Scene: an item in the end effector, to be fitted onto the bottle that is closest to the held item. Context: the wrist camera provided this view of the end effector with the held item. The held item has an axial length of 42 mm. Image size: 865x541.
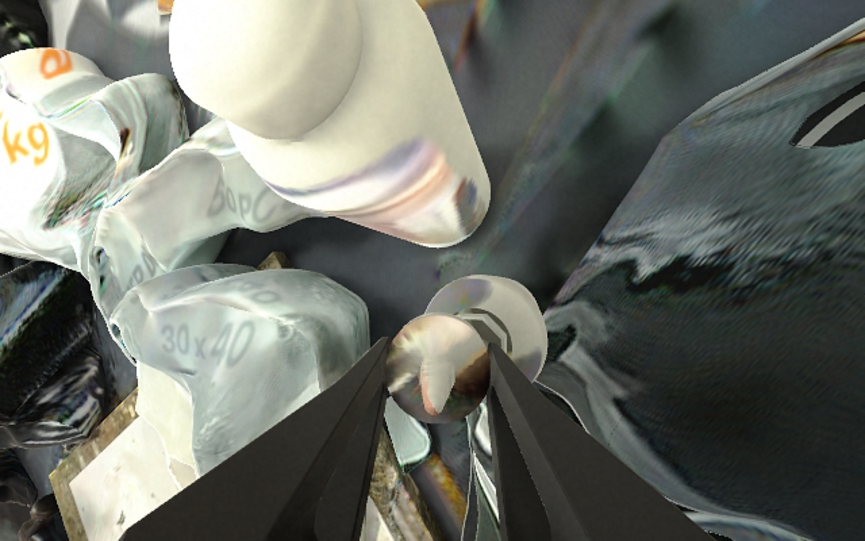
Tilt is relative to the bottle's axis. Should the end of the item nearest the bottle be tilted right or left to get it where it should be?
right

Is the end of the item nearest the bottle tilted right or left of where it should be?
left
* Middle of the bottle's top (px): (469, 350)
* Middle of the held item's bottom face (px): (438, 359)
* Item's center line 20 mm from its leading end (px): (436, 377)
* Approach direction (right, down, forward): [0.30, 0.03, 0.95]
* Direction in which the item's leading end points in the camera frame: [0.05, 0.02, 1.00]
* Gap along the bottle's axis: 14.9 mm
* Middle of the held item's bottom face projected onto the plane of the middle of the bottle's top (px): (448, 350)
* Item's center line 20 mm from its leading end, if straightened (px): (420, 375)
